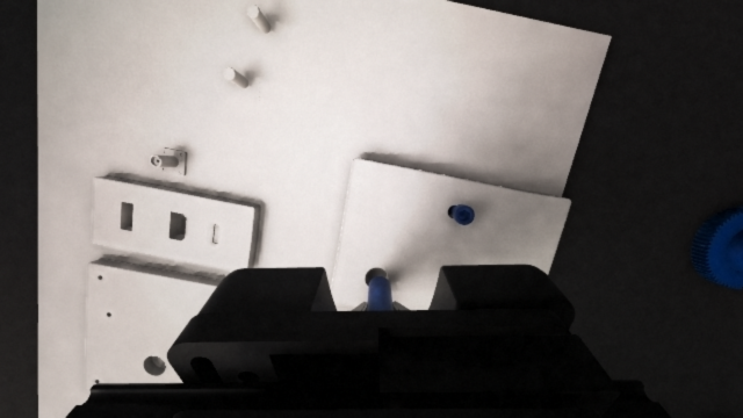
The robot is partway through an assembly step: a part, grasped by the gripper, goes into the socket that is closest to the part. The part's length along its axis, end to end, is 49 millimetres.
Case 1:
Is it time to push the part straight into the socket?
No. Shift the part 2.1 mm left and 4.1 mm toward the camera. Then guide it straight in.

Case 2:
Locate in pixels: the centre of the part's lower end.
(379, 286)

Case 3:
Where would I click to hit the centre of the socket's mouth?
(376, 278)

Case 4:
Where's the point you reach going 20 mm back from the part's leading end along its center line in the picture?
(380, 300)

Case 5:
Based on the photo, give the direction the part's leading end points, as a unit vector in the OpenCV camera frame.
[0.02, -0.17, 0.99]

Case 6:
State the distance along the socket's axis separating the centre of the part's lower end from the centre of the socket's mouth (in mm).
3.4

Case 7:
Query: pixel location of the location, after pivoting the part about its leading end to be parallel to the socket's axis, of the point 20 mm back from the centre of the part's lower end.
(380, 300)

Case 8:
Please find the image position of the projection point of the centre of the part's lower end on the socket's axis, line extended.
(376, 280)

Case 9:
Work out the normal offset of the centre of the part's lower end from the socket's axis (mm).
4.6
